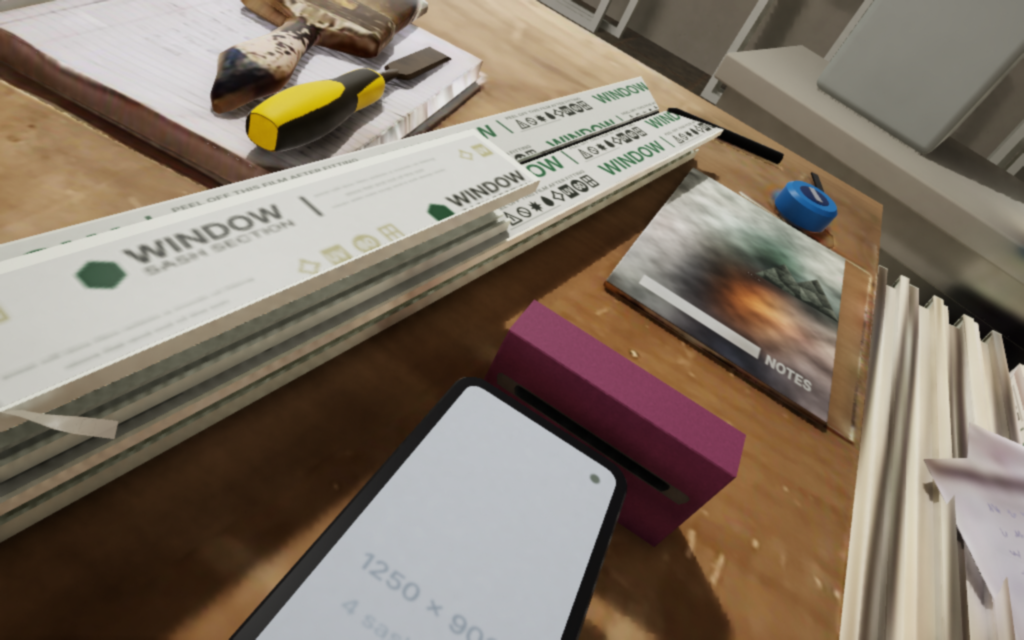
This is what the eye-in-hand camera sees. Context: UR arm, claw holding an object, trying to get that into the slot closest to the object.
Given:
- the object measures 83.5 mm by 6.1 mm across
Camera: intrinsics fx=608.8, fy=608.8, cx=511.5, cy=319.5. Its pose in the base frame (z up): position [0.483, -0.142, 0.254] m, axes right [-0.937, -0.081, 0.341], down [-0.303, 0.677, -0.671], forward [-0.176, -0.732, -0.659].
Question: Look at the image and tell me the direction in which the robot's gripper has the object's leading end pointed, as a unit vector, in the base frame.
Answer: [-0.37, -0.92, -0.13]

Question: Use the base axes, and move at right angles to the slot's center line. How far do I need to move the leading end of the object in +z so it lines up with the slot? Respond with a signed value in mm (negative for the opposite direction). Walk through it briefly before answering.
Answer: Move right ≈ 19.7 mm, along [-0.92, 0.38, 0.08]
Move away from the camera ≈ 15.8 mm, along [-0.07, 0.03, -1.00]
z: 19.7 × 0.08 + 15.8 × -1.0 = -14.2 mm
Final answer: -14.2

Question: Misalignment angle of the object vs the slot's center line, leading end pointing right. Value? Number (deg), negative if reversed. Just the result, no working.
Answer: -2

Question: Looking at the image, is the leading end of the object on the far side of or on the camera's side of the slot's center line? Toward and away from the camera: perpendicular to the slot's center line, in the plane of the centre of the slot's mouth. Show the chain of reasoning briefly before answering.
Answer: Leading end at [546, 424], slot at [589, 438]
Gap along the axis ≈ 20.7 mm
Pushed straight in, it lands at [564, 395]
Its miss has a component of 23.9 px towards the camera
Scale that way ≈ 1.52 px/mm
Offset = 23.9 / 1.52 = 15.7 mm
Final answer: Camera's side

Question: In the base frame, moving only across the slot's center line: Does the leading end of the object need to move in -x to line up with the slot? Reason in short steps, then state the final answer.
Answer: Move right ≈ 19.7 mm, along [-0.92, 0.38, 0.08]
Move away from the camera ≈ 15.8 mm, along [-0.07, 0.03, -1.00]
x: 19.7 × -0.92 + 15.8 × -0.07 = -19.2 mm
Final answer: Yes

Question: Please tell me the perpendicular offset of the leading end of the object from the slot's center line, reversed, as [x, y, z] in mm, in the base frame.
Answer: [-19.2, 8.0, -14.2]

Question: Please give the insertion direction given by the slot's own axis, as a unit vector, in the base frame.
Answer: [-0.39, -0.92, 0.00]

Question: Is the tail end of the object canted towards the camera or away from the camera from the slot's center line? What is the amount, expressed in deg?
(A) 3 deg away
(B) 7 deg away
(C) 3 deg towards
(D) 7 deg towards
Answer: D

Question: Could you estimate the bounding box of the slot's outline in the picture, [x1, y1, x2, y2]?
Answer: [512, 383, 671, 493]

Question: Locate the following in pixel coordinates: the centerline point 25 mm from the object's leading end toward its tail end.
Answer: [525, 460]

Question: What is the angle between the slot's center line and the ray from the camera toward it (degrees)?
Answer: 47

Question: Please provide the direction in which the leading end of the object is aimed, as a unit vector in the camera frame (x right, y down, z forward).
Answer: [0.37, -0.43, 0.82]

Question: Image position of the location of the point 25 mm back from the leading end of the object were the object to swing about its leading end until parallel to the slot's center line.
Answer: [521, 464]
